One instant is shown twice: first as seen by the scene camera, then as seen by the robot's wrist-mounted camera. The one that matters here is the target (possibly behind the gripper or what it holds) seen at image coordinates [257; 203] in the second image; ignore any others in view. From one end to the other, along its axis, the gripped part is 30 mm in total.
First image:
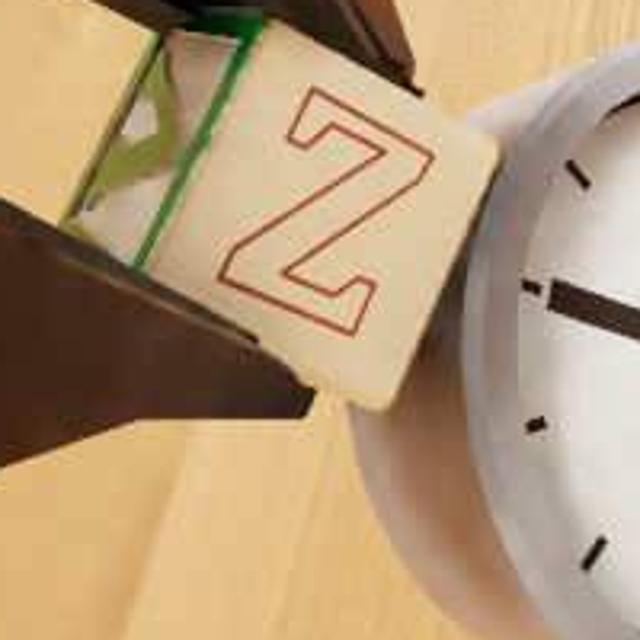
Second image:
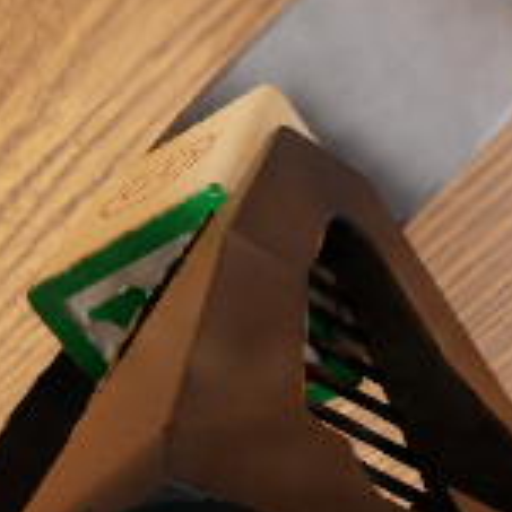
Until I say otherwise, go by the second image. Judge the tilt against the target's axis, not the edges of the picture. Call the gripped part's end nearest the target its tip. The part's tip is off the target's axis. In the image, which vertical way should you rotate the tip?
Down
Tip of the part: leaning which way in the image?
Left
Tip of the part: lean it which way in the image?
Right
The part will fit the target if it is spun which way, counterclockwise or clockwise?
counterclockwise
